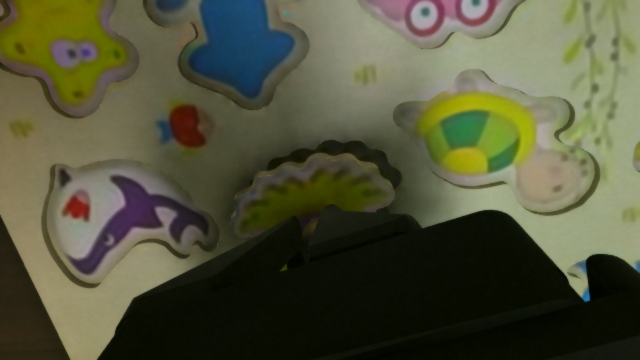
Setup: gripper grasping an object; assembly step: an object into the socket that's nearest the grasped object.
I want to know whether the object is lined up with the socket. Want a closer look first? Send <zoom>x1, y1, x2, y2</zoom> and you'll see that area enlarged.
<zoom>180, 90, 450, 360</zoom>
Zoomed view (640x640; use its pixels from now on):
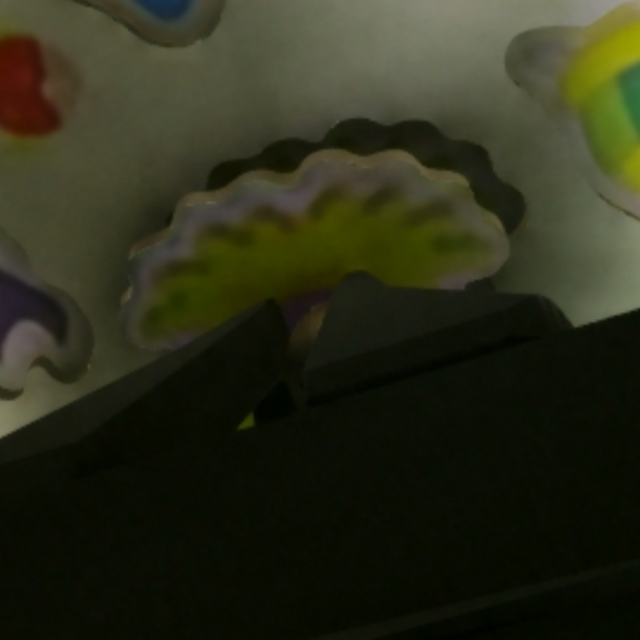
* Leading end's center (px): (320, 308)
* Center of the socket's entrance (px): (345, 285)
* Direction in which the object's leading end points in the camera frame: [-0.06, -0.50, 0.86]
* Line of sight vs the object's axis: 35°
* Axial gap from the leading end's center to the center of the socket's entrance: 7.0 mm
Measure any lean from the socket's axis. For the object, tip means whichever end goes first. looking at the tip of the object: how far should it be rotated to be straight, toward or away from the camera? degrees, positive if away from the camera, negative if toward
+10°
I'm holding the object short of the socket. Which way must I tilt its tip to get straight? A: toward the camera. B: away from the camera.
B
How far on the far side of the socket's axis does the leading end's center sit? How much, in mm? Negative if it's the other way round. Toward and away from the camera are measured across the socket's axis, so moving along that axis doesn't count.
0.6
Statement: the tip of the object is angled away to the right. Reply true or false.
false
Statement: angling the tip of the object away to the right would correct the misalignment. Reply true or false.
true
